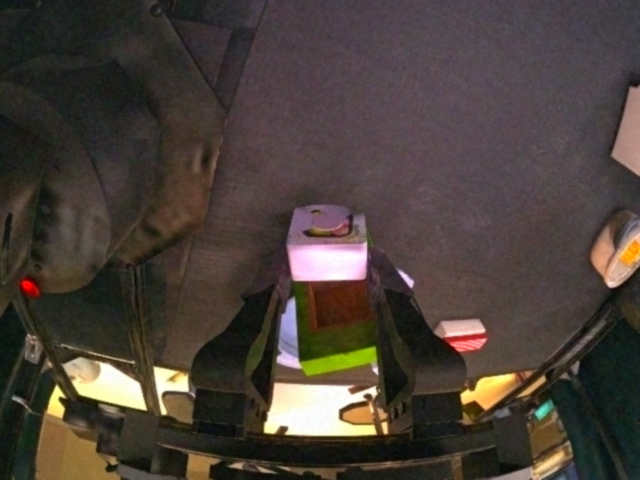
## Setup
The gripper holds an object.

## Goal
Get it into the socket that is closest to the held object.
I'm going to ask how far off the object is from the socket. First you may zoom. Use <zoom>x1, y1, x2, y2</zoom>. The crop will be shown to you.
<zoom>250, 180, 400, 330</zoom>
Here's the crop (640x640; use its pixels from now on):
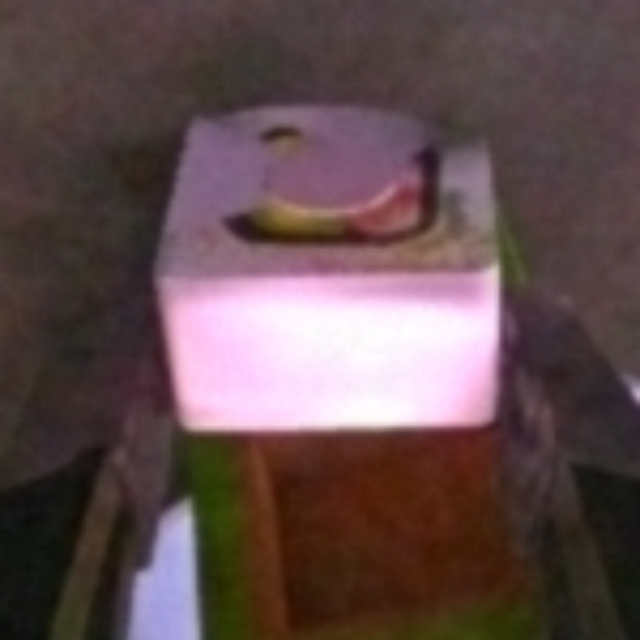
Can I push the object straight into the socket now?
No. Swing the object's tail end 8.9 deg left and 3.0 deg to the near side, pivoting on its leading end. Turn it 8.5 deg counterclockwise, as seen from its tail end. Move the object 0.7 mm right. Then slide it straight in.
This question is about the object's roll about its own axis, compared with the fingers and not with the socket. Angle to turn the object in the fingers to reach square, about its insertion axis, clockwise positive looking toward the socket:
-3.2°
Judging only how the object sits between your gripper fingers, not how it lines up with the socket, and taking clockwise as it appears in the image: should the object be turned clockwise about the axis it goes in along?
No
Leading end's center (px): (342, 327)
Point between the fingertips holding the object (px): (336, 315)
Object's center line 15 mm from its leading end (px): (335, 228)
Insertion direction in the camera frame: [0.22, 0.76, 0.62]
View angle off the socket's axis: 41.1 deg
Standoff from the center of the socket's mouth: 33.1 mm
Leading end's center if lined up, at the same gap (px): (347, 326)
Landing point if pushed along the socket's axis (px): (387, 494)
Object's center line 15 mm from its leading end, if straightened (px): (317, 236)
